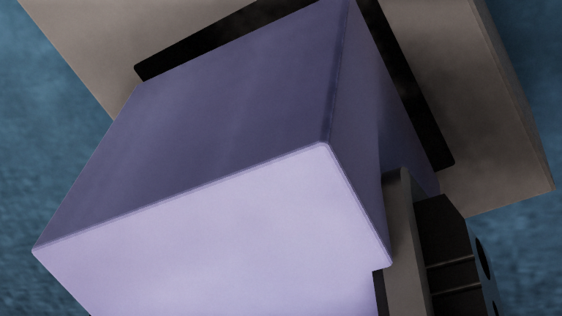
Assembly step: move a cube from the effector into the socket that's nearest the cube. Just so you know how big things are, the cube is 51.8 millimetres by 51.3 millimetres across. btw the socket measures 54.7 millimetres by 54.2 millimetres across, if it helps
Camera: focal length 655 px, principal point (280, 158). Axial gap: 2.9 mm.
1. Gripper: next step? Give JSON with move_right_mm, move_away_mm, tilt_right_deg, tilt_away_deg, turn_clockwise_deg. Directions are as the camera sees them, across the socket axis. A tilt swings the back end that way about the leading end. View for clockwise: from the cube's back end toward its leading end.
{"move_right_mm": 0.2, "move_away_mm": -3.5, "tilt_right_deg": -1, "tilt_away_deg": 0, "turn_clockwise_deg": -2}
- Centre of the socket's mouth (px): (299, 116)
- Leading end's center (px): (293, 136)
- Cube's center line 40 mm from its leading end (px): (265, 265)
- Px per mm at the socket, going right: 4.5
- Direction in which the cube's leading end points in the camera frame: [0.14, -0.58, 0.80]
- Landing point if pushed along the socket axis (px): (295, 129)
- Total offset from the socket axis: 3 mm
